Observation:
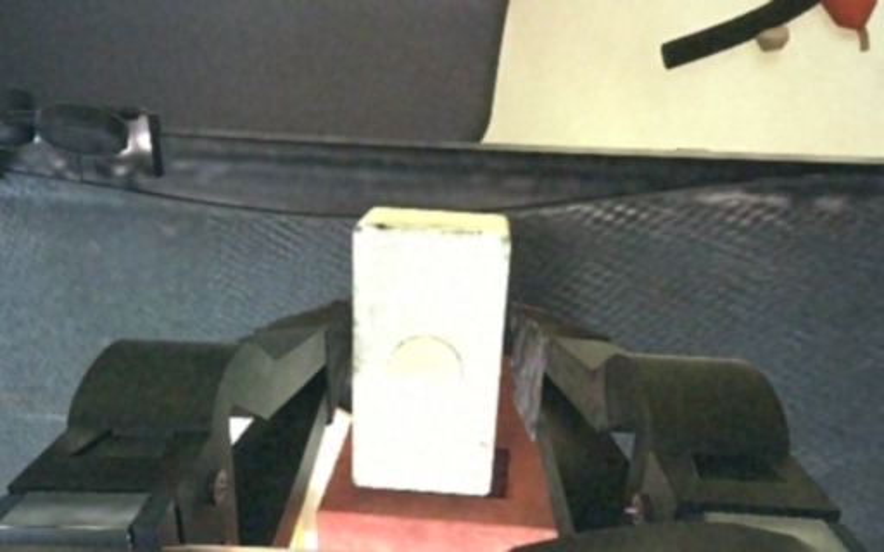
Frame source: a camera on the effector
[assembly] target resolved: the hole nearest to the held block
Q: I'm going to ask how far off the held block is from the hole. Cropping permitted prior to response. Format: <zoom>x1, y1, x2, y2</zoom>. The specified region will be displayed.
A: <zoom>160, 32, 680, 552</zoom>
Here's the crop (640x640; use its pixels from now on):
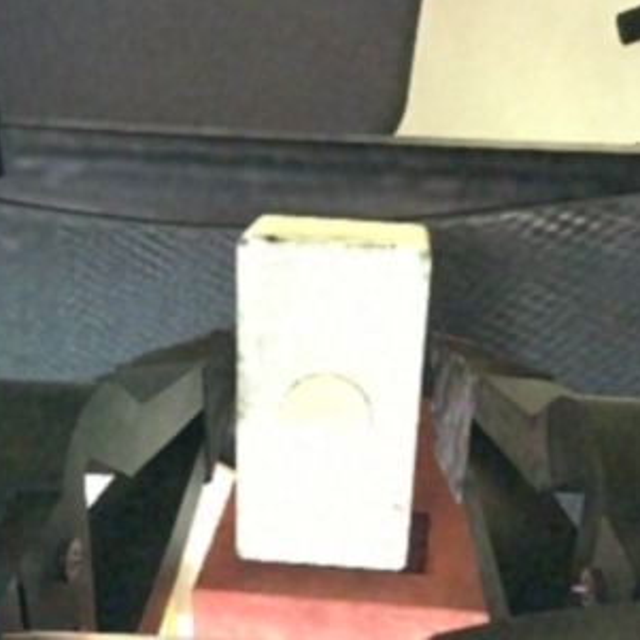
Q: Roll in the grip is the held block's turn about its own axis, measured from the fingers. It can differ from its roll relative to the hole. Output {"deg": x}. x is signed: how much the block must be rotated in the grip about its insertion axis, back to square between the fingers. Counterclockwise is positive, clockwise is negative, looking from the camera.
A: {"deg": 4}
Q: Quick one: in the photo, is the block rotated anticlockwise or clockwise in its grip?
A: It's rotated clockwise in its grip.
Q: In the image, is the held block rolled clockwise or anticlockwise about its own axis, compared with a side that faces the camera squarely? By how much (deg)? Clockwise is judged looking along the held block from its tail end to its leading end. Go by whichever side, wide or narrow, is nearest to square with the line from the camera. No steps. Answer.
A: 5° clockwise
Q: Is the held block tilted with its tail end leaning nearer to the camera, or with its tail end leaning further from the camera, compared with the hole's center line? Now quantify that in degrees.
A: 2° further
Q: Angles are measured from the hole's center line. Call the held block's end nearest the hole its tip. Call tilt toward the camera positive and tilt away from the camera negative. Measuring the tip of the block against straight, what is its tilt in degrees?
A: +2°
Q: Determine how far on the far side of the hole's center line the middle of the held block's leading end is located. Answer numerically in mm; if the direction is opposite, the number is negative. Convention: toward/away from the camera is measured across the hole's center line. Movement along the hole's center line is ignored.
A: -5
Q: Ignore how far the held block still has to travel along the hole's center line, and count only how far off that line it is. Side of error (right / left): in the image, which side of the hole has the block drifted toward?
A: Left
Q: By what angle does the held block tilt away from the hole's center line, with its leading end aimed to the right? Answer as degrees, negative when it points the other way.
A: 0
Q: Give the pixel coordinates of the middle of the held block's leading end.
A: x=325, y=536
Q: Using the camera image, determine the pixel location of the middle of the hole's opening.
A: x=350, y=536
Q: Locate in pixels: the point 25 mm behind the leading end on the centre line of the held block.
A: x=327, y=436
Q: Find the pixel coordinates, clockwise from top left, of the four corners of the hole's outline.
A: x=276, y=501, x=430, y=513, x=434, y=575, x=260, y=562
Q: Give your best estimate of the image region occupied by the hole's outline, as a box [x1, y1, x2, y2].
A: [260, 501, 434, 575]
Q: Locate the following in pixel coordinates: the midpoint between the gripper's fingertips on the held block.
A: x=333, y=358
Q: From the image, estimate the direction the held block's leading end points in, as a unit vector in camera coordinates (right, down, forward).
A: [-0.03, 0.95, 0.30]
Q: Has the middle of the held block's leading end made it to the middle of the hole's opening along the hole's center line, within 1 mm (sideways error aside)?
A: No
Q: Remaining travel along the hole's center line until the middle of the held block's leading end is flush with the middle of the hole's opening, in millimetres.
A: 3 mm
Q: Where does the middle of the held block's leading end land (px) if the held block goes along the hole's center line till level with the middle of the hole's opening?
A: x=324, y=549
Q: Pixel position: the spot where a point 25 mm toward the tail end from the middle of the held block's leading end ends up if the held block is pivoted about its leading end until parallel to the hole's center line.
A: x=328, y=438
